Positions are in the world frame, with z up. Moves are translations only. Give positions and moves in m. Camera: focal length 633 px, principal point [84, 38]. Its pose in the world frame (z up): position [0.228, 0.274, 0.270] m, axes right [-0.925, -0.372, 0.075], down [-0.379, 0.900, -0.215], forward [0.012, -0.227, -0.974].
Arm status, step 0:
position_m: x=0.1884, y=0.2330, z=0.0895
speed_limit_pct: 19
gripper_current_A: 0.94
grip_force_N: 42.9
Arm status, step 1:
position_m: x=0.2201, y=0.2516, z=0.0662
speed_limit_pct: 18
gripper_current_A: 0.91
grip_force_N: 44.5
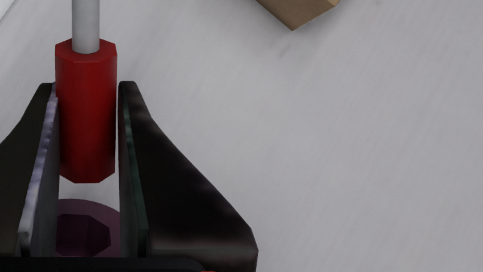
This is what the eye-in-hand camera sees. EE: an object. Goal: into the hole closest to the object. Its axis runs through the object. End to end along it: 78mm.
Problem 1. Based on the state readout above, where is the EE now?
x=0.2201, y=0.2516, z=0.0662
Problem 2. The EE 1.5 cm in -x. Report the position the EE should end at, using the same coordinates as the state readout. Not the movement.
x=0.2051, y=0.2516, z=0.0662
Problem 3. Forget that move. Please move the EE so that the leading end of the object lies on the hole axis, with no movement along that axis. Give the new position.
x=0.2212, y=0.2499, z=0.0629
